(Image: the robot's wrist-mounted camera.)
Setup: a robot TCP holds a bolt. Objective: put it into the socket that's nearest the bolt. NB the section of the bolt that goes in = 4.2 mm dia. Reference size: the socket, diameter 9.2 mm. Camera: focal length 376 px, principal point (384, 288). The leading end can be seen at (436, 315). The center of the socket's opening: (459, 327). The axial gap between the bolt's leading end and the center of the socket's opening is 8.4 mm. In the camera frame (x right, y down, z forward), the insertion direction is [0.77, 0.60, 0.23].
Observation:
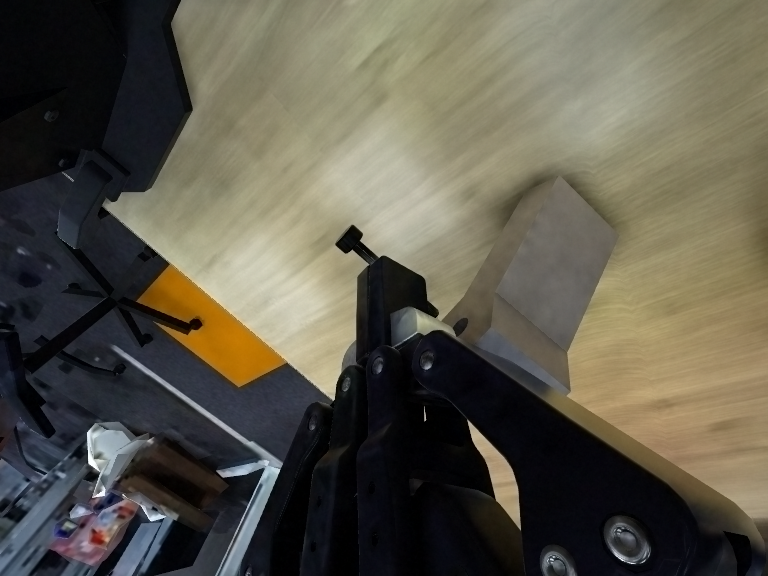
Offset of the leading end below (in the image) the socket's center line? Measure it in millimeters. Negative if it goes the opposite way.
1.8

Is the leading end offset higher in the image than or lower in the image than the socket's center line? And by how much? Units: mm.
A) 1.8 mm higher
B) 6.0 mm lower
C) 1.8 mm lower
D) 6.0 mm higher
C

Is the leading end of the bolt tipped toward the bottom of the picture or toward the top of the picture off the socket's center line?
Down

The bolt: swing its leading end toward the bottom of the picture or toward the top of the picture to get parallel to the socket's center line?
Up

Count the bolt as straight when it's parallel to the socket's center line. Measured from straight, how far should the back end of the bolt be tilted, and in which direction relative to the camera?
2°, away from the camera

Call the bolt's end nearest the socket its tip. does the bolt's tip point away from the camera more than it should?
yes

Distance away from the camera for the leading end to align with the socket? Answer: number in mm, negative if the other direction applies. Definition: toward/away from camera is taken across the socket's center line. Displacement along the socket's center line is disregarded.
-4.9

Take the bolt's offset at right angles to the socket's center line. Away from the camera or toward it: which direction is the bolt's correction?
Toward the camera.

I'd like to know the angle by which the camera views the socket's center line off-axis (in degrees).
64°

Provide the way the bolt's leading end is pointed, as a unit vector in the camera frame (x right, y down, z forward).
[0.73, 0.63, 0.26]

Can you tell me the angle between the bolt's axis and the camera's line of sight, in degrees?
66°

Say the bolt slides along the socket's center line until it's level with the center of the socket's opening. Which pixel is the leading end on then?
(451, 327)

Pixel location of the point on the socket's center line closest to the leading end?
(442, 314)
